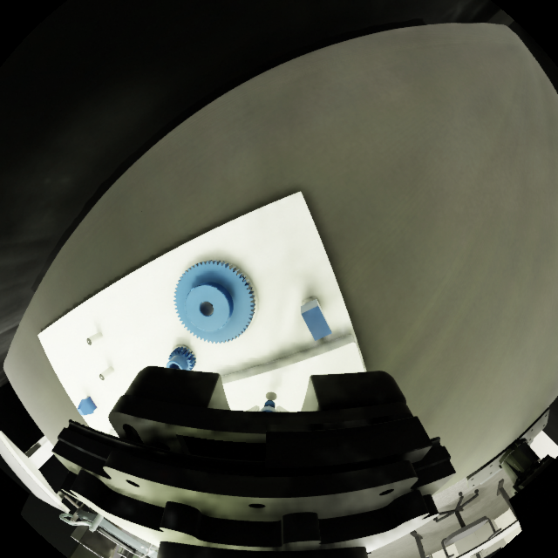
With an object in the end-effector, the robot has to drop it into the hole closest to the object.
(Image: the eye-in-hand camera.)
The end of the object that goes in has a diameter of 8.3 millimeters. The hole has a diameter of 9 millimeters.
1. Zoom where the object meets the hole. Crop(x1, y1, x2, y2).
crop(210, 360, 310, 460)
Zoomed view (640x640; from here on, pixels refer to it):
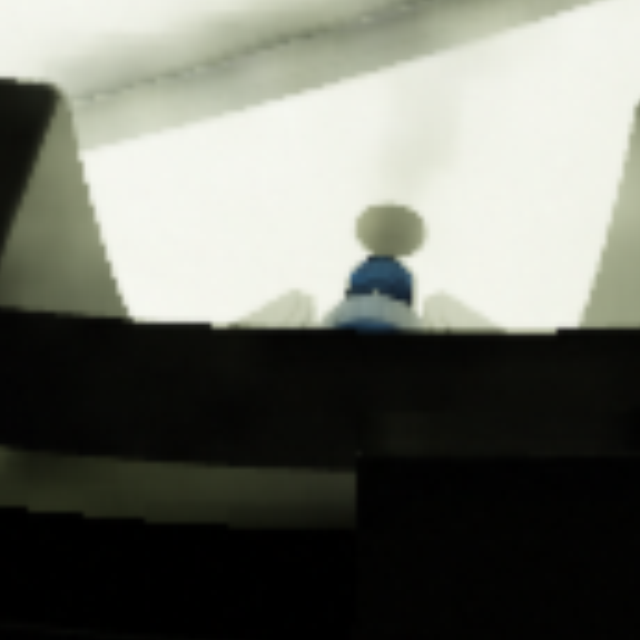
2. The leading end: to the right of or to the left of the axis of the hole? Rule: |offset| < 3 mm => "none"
none
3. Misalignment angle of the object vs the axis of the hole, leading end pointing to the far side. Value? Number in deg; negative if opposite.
+20.5
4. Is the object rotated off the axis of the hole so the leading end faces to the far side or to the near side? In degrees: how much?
20.5° to the far side
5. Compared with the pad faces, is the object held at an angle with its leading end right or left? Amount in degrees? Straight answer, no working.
2.6° right
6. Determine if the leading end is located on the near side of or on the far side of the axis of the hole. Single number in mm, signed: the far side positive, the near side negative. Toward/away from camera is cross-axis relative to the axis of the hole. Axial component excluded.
-0.2
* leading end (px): (381, 285)
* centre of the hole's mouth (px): (390, 232)
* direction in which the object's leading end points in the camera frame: [0.01, 0.18, 0.98]
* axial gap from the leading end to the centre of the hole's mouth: 10.9 mm
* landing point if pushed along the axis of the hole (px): (390, 231)
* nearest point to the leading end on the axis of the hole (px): (381, 286)
